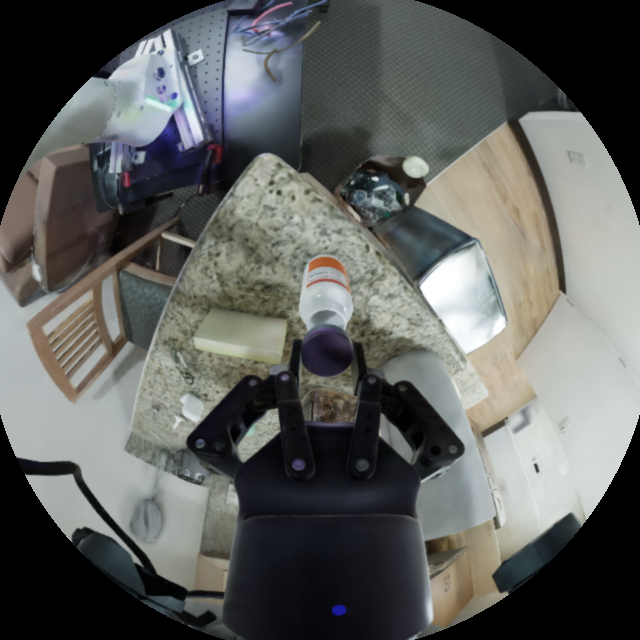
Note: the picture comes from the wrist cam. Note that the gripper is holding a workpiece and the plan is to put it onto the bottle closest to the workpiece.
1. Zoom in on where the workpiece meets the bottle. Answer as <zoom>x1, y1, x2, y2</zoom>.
<zoom>270, 290, 380, 400</zoom>
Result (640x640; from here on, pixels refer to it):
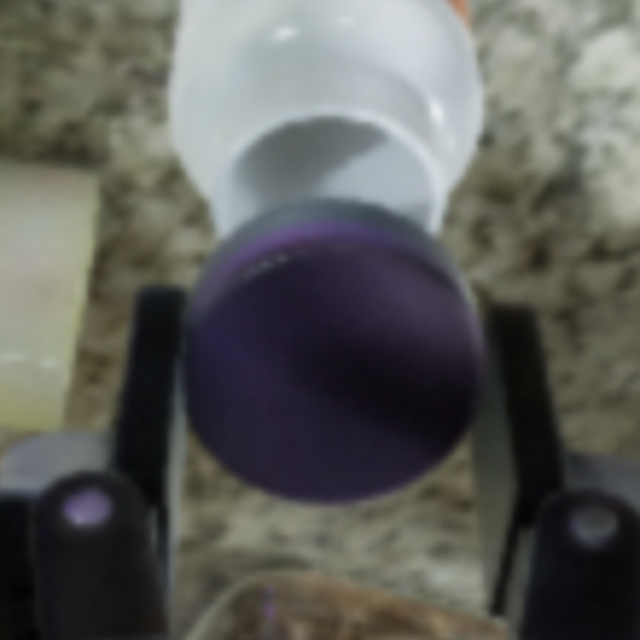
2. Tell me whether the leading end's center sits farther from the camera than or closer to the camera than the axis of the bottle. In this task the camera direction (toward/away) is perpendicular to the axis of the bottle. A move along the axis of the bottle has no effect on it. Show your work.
Leading end at (329, 332), bottle at (328, 204)
Gap along the axis ≈ 22.0 mm
Pushed straight on, it lands at (326, 227)
Its miss has a component of 23.7 px farther from the camera
Scale that way ≈ 5.33 px/mm
Offset = 23.7 / 5.33 = 4.4 mm
=> farther
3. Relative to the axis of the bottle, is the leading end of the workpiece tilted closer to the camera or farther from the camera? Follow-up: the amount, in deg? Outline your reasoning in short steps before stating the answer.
Leading end at (329, 332)
10 mm back along its center line: (332, 369)
If it were straight, that would be at (330, 385)
The difference has a component of 14.5 px closer to the camera
At about 5.41 px/mm, that's 14.5 / 5.41 = 2.7 mm
Its tail end leans asin(2.7 / 10) = 16° that way, so its leading end points farther from the camera
=> 16° farther
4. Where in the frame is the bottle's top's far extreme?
(330, 292)
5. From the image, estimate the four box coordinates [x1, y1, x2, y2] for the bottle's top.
[212, 107, 446, 291]
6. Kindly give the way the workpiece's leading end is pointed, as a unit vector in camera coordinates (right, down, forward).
[-0.01, -0.37, 0.93]
